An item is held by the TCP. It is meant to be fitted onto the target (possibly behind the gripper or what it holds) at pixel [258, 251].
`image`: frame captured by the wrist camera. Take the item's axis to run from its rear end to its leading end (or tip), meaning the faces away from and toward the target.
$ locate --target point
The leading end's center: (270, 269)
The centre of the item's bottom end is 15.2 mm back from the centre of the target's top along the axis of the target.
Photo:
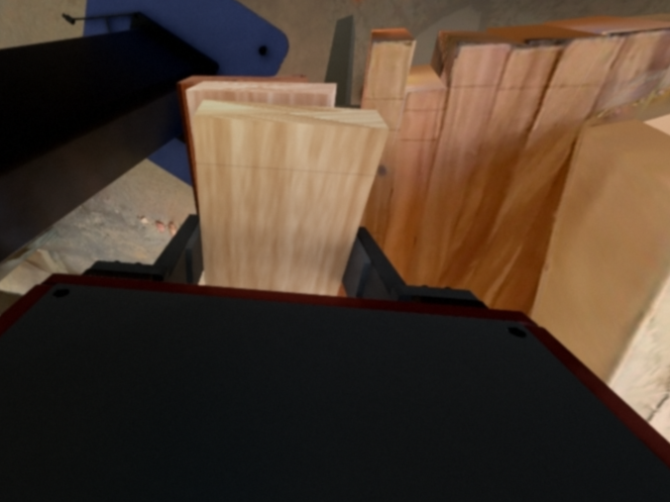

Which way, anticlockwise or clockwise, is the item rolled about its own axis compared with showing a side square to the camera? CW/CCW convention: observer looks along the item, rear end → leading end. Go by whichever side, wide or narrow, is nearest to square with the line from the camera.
clockwise
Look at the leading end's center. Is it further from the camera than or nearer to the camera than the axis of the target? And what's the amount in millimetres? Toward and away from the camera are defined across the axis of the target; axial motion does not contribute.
4 mm nearer
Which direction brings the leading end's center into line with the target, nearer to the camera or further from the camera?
further
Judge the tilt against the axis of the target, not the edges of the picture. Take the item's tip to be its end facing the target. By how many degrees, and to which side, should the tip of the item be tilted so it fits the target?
13° to the right
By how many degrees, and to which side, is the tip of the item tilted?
13° to the left
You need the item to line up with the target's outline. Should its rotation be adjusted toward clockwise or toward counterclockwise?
It should be adjusted toward counterclockwise.
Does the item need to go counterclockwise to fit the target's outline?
Yes
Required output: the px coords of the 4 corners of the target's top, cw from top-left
(185, 89), (332, 93), (304, 354), (220, 333)
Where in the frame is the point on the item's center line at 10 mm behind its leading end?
(270, 281)
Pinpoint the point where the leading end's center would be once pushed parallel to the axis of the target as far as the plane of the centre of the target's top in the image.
(276, 254)
